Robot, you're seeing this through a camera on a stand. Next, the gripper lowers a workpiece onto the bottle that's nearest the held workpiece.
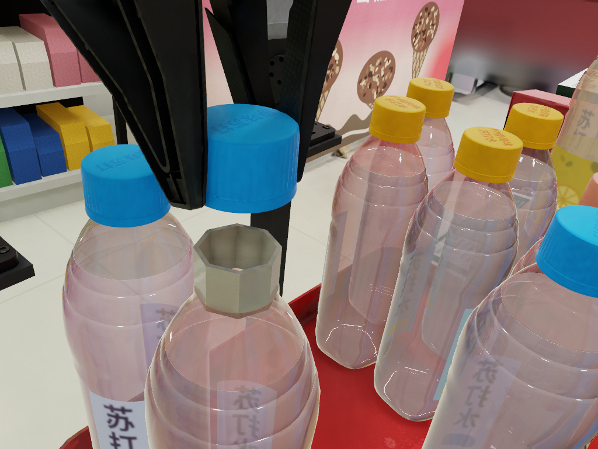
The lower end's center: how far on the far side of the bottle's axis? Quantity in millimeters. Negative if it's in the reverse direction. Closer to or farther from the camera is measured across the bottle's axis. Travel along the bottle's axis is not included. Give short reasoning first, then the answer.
Lower end at (242, 185), bottle at (238, 246)
Gap along the axis ≈ 16.0 mm
Pushed straight on, it lands at (240, 232)
Its miss has a component of 14.5 px to the far side
Scale that way ≈ 1.88 px/mm
Offset = 14.5 / 1.88 = 7.7 mm
Final answer: 7.7

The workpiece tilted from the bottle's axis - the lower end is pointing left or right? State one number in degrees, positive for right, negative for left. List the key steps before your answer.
Lower end at (242, 185)
10 mm back along its center line: (243, 153)
If it were straight, that would be at (243, 153)
The difference has a component of 0.2 px left
At about 3.63 px/mm, that's 0.2 / 3.63 = 0.1 mm
Its back end leans asin(0.1 / 10) = 1° that way, so its lower end points right
Final answer: 1
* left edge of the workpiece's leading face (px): (186, 183)
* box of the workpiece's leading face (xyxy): [186, 162, 296, 213]
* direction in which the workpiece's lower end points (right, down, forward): [-0.09, 0.85, 0.52]
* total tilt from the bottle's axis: 0°
